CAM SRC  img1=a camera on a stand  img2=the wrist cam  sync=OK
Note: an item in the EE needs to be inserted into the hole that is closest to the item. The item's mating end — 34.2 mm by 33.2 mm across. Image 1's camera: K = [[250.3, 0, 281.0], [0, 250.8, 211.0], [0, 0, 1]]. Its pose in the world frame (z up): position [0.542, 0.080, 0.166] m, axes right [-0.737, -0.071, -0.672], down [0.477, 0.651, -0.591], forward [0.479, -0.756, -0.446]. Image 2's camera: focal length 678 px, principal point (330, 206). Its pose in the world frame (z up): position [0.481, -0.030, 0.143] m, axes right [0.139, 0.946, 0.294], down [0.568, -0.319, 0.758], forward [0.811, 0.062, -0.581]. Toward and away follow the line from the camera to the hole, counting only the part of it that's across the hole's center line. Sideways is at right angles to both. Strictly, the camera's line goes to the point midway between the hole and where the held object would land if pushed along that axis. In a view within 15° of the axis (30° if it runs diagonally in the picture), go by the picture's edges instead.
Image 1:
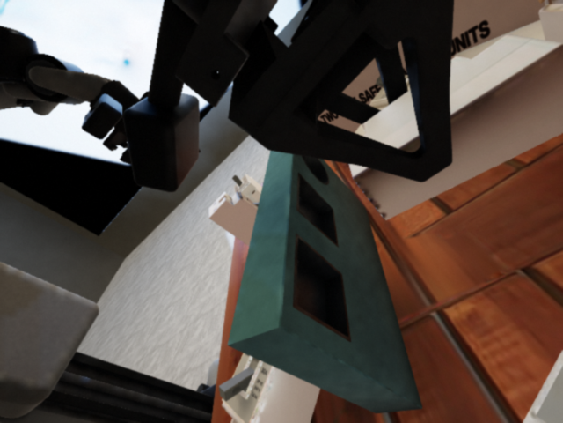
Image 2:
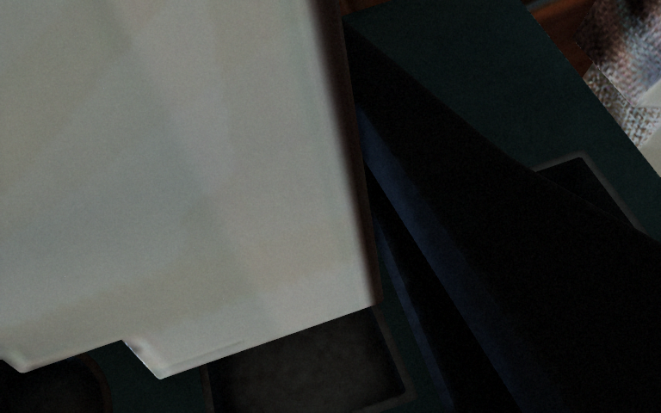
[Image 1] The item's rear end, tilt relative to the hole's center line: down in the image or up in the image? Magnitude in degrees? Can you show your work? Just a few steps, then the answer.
Leading end at (363, 184)
50 mm back along its center line: (460, 127)
If it were straight, that would be at (460, 126)
The difference has a component of 0.5 px down in the image
At about 2.18 px/mm, that's 0.5 / 2.18 = 0.2 mm
Its rear end leans asin(0.2 / 50) = 0° that way
Answer: 0°

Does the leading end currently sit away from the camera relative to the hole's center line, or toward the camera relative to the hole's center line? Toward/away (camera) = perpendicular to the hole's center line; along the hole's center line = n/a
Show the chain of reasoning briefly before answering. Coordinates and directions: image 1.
Image 1: leading end at (363, 184), hole at (317, 209)
Image 2: leading end at (247, 248), hole at (289, 338)
Let g be the gap along the axis, d the offset away from image 1's camera, and s the offset downward in image 1
s ≈ 1.3 mm
In image 1 it looks 28.7 mm out along the axis: 0.93 g + 0.36 d = 28.7
In image 2 it looks -0.1 mm across the axis (right is positive): -0.74 d + 0.67 s = -0.1
Solving: g = 30.4 mm, d = 1.3 mm
Answer: away

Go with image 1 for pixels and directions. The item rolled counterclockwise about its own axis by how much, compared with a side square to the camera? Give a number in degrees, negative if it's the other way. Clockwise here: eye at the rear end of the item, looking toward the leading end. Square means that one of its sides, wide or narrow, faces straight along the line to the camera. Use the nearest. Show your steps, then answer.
Across its leading end, its midline runs from (346, 163) to (378, 203)
Square to the camera, that would run from (347, 158) to (379, 210)
So it's rolled about 35° counterclockwise
Answer: 35

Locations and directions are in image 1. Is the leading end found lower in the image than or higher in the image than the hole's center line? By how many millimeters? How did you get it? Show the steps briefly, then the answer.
Leading end at (363, 184), hole at (317, 209)
Gap along the axis ≈ 30.3 mm
Pushed straight in, it lands at (319, 210)
Its miss has a component of 2.1 px down in the image
Scale that way ≈ 1.64 px/mm
Offset = 2.1 / 1.64 = 1.3 mm
Answer: lower, 1.3 mm
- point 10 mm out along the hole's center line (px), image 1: (331, 200)
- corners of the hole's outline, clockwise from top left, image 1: (299, 175), (332, 208), (336, 245), (298, 210)
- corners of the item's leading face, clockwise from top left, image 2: (132, 199), (318, 138), (385, 307), (160, 383)
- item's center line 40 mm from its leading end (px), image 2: (159, 54)
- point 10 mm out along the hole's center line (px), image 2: (279, 315)
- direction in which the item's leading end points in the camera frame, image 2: [0.14, 0.57, 0.81]
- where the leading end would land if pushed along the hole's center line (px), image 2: (285, 330)
